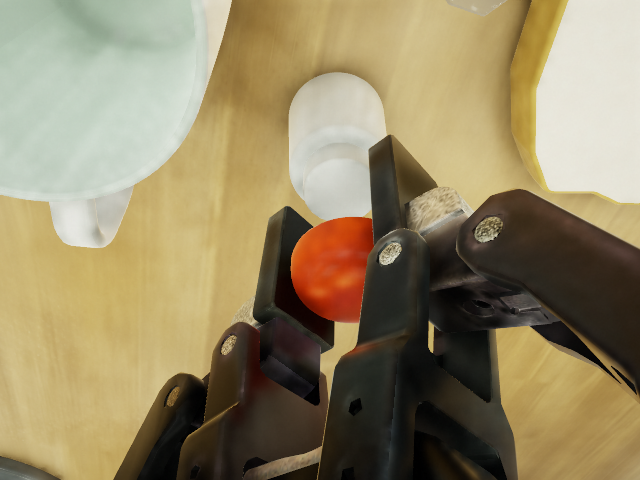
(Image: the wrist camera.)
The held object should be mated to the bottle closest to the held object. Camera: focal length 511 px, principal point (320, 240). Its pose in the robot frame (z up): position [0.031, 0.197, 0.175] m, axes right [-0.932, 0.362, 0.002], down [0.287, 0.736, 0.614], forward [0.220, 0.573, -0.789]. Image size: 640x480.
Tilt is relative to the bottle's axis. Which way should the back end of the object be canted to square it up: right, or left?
It should be canted right.

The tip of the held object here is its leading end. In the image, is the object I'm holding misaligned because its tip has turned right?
Yes

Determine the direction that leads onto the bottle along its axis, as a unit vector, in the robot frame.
[0.00, 0.00, -1.00]

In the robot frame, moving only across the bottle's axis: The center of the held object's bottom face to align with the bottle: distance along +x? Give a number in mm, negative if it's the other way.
1.4

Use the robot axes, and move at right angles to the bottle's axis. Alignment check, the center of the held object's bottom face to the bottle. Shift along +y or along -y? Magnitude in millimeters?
1.7 mm -y

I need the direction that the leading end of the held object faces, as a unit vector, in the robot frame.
[-0.07, -0.08, -0.99]

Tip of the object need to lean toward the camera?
No

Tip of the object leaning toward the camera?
Yes

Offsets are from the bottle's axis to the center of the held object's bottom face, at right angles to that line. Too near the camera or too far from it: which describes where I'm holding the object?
Too far from it.

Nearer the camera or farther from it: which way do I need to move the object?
Nearer the camera.
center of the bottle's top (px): (340, 193)
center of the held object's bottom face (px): (352, 261)
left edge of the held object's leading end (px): (291, 264)
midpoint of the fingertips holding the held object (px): (348, 200)
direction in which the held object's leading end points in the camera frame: [0.03, -0.69, 0.73]
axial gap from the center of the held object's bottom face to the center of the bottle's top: 29.0 mm
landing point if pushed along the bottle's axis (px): (347, 196)
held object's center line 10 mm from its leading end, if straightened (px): (354, 290)
